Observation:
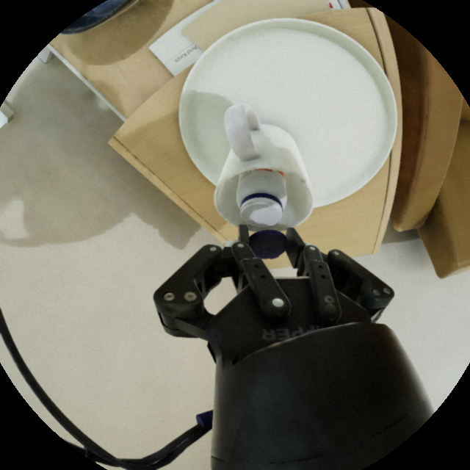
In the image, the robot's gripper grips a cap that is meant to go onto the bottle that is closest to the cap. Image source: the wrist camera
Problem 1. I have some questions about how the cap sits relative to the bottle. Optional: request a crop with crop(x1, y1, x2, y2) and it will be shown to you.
crop(210, 200, 310, 300)
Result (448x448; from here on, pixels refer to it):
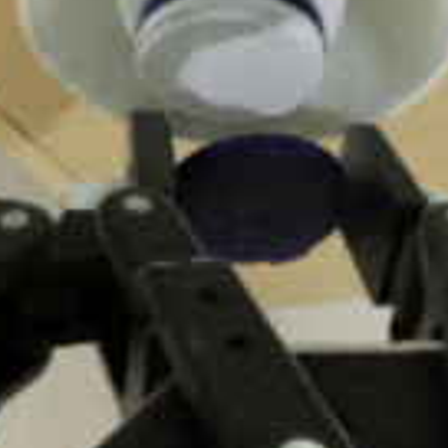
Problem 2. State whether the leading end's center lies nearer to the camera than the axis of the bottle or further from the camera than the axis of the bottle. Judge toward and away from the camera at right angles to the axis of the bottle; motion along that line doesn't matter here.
further
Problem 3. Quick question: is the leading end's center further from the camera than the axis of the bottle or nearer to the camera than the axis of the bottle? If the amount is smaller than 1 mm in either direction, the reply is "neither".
further
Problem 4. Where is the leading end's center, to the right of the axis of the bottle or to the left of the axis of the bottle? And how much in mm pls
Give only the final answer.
6.1 mm right
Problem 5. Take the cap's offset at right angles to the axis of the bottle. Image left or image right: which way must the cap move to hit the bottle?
Image left
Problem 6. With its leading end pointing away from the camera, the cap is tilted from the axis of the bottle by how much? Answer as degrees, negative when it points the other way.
9
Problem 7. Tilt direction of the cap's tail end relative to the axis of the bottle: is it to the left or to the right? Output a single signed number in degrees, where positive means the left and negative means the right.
-6
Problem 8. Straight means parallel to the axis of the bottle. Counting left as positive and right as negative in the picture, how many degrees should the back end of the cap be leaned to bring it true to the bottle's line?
6°
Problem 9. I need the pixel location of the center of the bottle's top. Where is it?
(228,77)
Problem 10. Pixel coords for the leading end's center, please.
(255,197)
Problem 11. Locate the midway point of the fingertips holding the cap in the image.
(251,153)
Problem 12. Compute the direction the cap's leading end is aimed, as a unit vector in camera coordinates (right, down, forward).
[0.02, -0.76, 0.65]
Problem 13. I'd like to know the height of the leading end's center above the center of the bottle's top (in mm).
17.6
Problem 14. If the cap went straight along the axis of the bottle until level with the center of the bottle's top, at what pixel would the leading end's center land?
(256,125)
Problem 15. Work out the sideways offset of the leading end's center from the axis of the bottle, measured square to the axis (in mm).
18.2
